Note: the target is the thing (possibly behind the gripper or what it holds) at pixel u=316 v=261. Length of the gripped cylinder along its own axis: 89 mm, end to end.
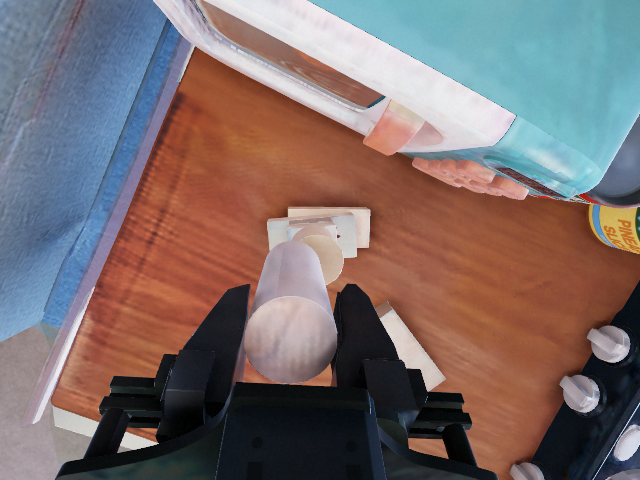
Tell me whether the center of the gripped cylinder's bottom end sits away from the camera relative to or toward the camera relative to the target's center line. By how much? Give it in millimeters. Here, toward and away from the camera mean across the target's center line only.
Away, 0.4 mm

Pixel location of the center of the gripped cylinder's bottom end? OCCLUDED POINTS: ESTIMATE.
x=292, y=267

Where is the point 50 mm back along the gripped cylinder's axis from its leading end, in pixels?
x=291, y=299

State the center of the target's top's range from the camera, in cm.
21.5 cm

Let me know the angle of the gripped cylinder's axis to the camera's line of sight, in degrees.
15 deg

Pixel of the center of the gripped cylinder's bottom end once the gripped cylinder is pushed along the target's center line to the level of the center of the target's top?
x=292, y=266
